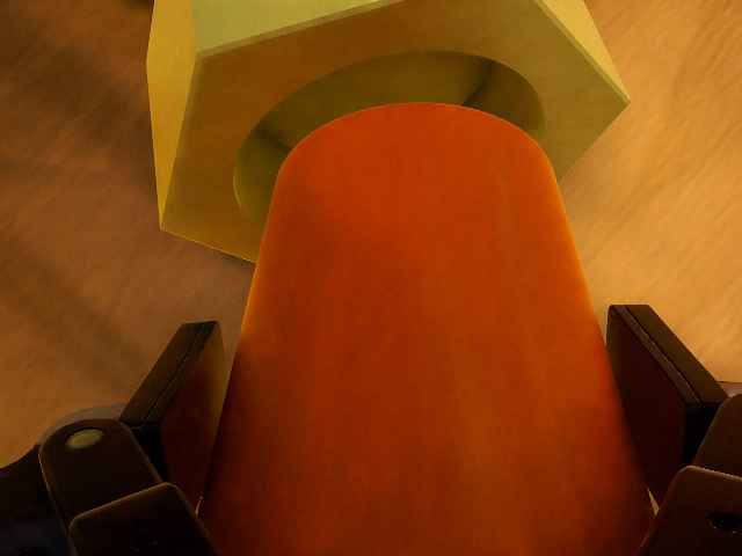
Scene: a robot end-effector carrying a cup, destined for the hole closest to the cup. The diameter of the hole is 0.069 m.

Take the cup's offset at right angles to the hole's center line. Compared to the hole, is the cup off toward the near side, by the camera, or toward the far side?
Toward the near side, 4.4 mm.
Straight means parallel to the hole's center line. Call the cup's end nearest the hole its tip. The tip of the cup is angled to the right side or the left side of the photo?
It is angled to the right side.
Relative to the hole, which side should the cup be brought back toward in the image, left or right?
Left
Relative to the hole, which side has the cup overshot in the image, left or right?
Right
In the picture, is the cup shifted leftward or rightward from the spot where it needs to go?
It's shifted rightward.
